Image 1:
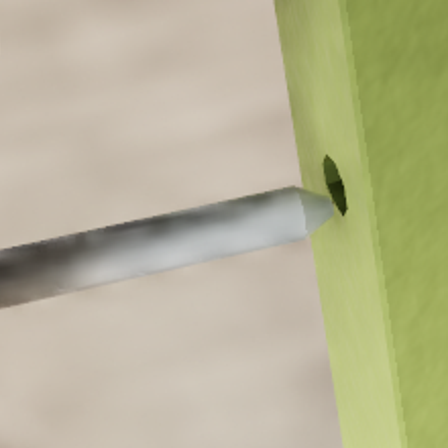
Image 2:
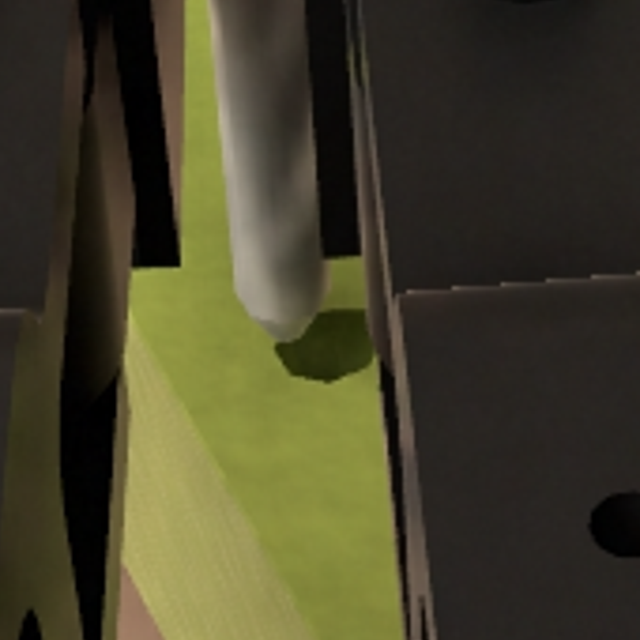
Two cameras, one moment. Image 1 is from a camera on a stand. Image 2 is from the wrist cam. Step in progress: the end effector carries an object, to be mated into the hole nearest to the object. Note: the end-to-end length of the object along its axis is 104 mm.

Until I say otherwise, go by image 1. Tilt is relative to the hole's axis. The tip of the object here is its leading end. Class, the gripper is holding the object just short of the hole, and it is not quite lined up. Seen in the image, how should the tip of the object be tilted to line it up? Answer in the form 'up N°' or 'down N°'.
up 3.9°
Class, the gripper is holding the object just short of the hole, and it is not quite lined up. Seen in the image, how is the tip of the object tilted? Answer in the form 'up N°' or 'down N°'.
down 3.9°
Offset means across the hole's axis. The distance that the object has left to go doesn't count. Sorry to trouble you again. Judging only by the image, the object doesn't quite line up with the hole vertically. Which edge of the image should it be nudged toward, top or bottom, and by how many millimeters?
Top, 1.7 mm
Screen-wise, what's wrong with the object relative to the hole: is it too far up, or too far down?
It's too far down on the screen.
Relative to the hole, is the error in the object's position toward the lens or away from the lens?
Toward the lens
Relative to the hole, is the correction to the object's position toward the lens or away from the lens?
Away from the lens
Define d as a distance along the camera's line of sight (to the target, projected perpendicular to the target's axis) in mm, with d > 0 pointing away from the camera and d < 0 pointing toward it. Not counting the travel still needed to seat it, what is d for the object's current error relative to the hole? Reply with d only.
-1.3
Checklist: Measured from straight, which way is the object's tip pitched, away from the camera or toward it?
The tip is pitched 3.1° toward the camera.
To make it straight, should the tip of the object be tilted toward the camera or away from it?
The tip should be tilted 3.1° away from the camera.
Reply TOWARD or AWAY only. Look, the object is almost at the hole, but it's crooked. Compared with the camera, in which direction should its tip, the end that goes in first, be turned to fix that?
AWAY
